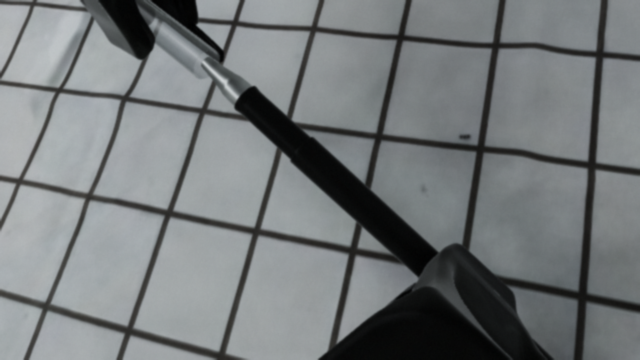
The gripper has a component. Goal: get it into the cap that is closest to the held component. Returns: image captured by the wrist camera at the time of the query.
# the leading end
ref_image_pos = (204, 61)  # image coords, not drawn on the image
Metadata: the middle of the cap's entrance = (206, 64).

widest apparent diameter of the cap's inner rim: 31 px
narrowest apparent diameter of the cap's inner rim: 21 px
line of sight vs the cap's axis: 49 deg
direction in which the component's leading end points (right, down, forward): [-0.74, -0.67, 0.06]
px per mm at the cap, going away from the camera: 2.3
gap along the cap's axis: 4.0 mm
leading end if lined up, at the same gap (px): (215, 71)
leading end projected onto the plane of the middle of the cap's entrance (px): (195, 54)
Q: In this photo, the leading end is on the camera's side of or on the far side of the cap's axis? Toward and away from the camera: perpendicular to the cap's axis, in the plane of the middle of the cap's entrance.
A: camera's side
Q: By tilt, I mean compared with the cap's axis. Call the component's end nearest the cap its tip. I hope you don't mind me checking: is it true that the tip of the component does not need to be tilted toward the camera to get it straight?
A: Yes
